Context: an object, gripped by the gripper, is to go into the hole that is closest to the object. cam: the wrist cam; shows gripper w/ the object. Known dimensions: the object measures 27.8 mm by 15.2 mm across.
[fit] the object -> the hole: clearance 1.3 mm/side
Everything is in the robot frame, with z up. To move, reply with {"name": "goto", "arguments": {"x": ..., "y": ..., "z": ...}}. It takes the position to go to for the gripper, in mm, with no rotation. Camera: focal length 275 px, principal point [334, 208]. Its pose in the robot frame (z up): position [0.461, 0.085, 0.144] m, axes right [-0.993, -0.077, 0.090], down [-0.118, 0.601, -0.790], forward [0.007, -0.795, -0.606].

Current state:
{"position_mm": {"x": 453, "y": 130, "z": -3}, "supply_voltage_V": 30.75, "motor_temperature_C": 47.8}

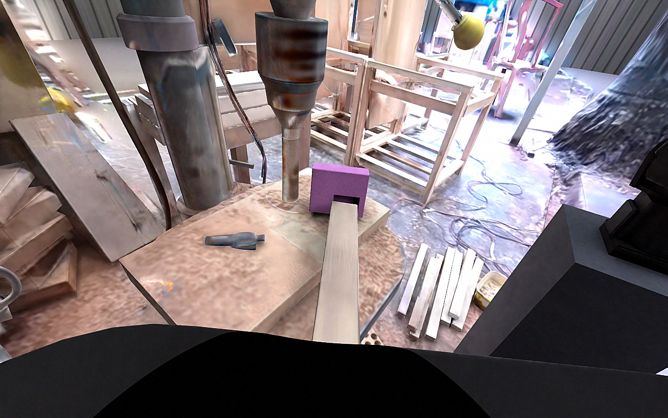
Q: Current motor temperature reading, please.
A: 47.8 C

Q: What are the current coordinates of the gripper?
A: {"x": 453, "y": 130, "z": -3}

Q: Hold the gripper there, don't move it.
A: {"name": "goto", "arguments": {"x": 453, "y": 130, "z": -3}}
